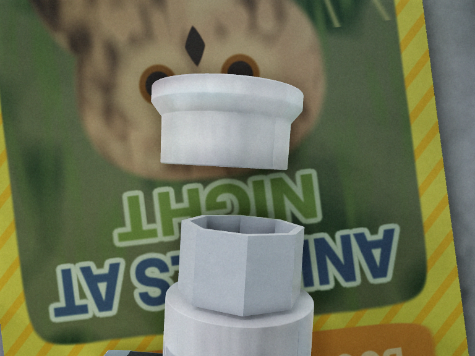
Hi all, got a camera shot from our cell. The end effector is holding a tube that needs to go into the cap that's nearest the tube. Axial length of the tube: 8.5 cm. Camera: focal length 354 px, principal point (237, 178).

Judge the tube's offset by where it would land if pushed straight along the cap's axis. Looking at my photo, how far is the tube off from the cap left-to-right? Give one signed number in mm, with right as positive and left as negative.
+4.7 mm
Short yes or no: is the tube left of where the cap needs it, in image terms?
No
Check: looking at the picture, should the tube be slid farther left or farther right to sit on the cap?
Farther left
